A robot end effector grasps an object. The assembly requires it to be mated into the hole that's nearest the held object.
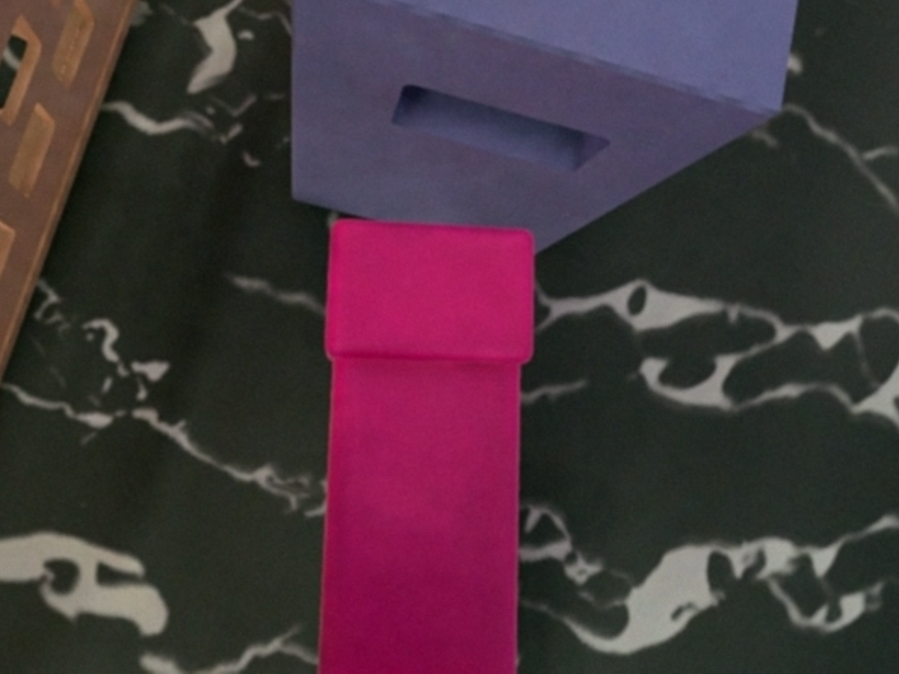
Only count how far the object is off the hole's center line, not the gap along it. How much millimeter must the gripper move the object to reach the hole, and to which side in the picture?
6 mm to the right
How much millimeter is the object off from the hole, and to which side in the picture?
6 mm to the left
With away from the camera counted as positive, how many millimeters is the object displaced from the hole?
-5 mm
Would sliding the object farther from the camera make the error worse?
No
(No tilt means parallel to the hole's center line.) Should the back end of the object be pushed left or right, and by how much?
Left, 10.7°
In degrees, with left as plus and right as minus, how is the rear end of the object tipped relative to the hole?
-10.7°
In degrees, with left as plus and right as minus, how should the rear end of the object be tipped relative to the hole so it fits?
+10.7°
